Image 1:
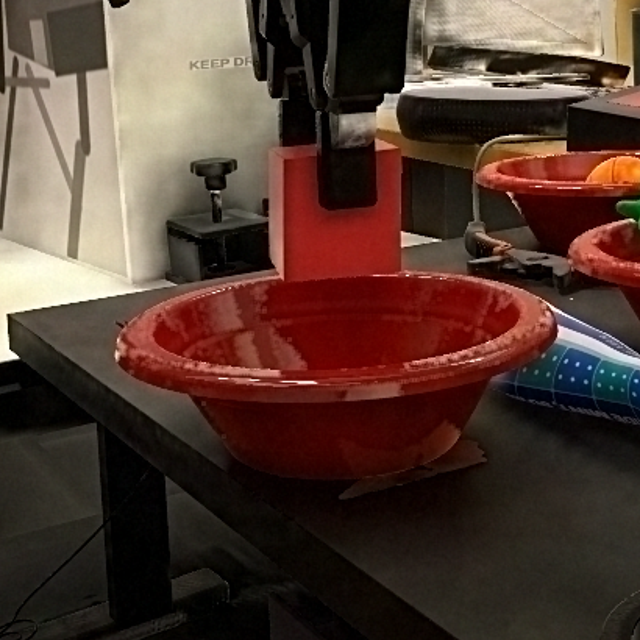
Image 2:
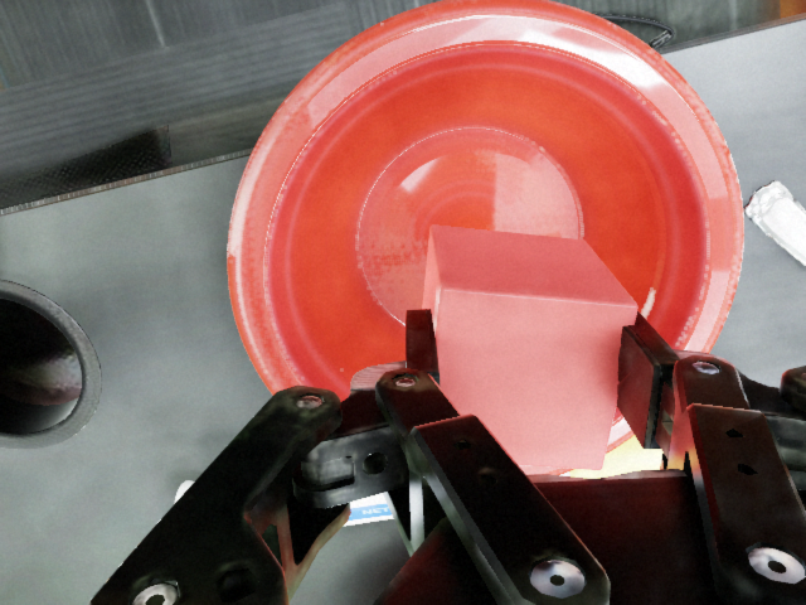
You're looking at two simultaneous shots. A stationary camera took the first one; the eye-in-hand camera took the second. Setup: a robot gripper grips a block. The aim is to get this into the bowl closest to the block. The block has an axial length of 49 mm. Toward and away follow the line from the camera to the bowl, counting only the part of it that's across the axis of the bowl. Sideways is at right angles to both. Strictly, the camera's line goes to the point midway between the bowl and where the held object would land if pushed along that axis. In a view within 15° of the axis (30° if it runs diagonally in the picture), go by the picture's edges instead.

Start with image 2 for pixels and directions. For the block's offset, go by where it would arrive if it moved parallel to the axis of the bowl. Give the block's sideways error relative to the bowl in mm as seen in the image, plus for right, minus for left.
+0.9 mm

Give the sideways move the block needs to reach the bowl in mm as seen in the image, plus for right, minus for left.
-0.9 mm

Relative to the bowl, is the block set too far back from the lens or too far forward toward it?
Too far forward toward the lens, 0.7 mm.

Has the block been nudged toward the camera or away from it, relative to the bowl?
Toward it

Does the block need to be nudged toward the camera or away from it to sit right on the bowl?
Away from it

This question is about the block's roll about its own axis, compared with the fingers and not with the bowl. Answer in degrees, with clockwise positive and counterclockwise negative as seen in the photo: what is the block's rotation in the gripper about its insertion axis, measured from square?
+8.5°

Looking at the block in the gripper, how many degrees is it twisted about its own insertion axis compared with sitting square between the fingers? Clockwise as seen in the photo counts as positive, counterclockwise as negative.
8.5°

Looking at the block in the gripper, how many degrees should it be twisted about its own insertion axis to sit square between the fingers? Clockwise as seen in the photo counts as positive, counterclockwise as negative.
-8.5°
